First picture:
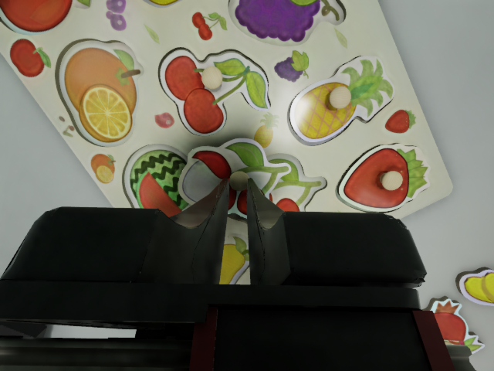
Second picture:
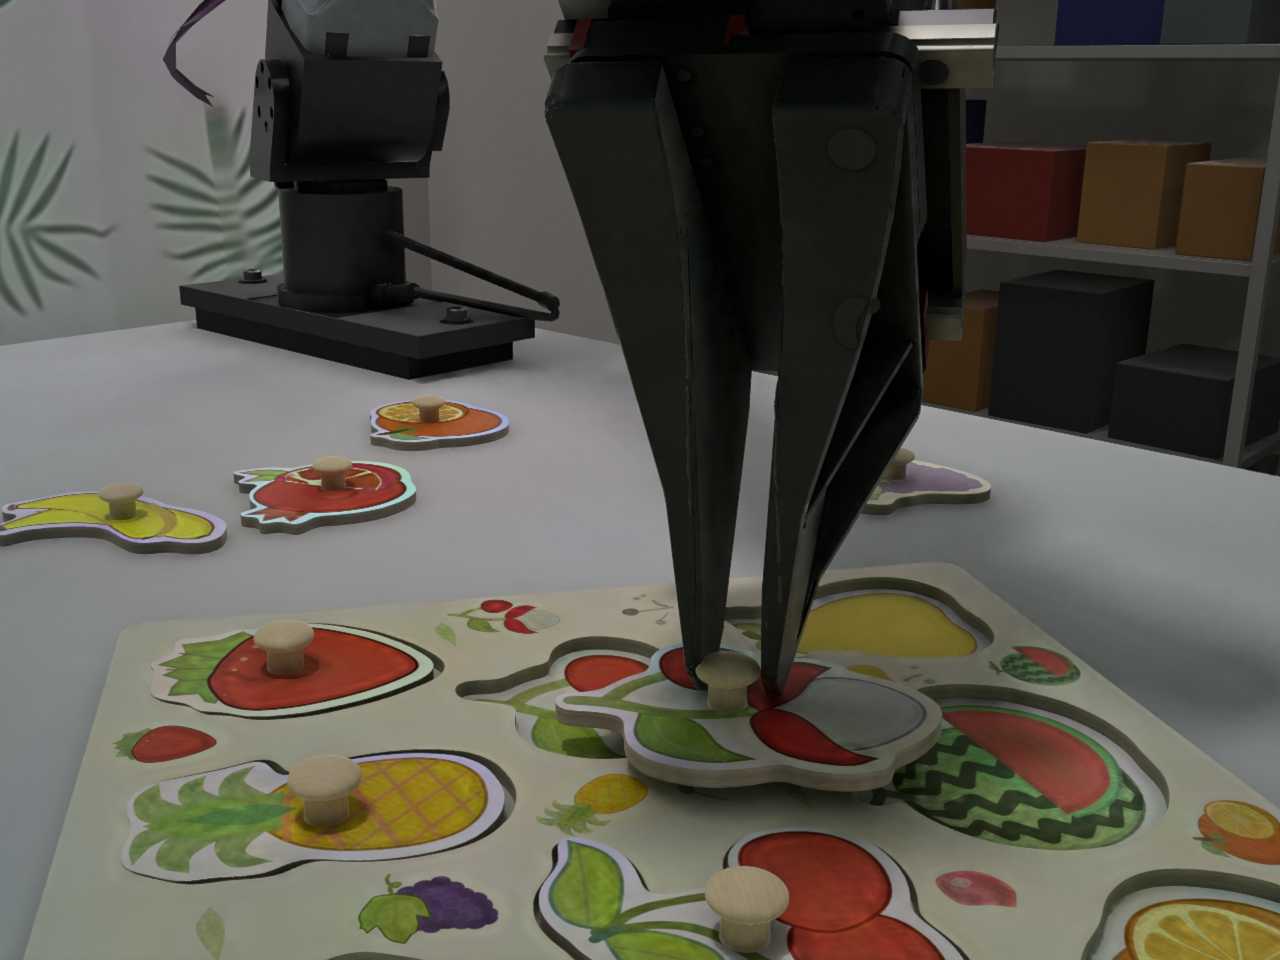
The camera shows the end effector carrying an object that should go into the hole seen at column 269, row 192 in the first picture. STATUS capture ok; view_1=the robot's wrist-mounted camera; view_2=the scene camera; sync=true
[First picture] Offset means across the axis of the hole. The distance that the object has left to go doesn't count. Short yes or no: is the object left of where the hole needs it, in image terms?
Yes
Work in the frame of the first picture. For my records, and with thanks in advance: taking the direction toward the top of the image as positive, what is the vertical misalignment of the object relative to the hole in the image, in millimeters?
+11.5 mm
